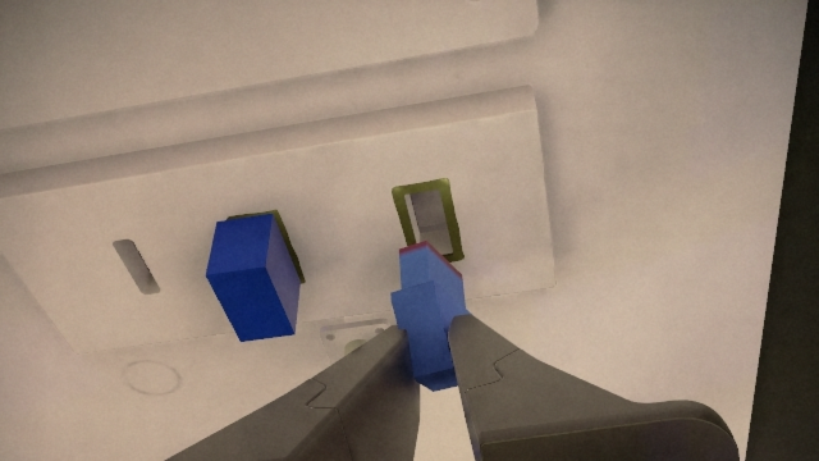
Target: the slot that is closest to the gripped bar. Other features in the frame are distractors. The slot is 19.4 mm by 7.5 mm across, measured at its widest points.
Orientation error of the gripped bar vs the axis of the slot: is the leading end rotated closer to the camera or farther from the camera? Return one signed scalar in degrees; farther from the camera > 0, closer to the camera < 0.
-16
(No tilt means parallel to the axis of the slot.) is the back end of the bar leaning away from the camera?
yes
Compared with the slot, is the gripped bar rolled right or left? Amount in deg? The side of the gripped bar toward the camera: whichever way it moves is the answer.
17 degrees left
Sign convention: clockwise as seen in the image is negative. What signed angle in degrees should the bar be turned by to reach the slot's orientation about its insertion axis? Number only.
-17
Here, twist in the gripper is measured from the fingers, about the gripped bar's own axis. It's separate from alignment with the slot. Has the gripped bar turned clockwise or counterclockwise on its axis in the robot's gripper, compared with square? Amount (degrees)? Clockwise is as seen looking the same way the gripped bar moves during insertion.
16 degrees counterclockwise
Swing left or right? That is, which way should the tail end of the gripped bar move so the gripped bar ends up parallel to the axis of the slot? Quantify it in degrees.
2 degrees left
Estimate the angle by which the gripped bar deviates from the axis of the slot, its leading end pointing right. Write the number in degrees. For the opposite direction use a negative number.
-2
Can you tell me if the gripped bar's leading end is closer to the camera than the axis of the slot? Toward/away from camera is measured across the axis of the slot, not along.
No
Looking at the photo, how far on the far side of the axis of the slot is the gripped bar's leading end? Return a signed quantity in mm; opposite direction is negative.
6
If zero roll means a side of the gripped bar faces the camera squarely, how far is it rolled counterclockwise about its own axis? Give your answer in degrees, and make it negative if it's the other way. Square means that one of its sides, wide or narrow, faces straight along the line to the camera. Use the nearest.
23
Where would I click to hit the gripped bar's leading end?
(431, 262)
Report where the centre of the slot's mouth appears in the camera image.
(429, 226)
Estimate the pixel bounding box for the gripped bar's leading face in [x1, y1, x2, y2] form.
[398, 240, 462, 282]
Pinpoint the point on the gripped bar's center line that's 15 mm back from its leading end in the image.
(437, 327)
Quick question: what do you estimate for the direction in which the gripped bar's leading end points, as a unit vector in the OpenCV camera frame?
[-0.07, -0.86, 0.51]
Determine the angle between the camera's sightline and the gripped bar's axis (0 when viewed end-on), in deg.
62
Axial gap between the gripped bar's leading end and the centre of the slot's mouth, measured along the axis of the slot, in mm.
5 mm
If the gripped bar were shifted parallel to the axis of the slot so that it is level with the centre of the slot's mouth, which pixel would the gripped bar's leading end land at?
(430, 245)
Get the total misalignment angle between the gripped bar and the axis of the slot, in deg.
16
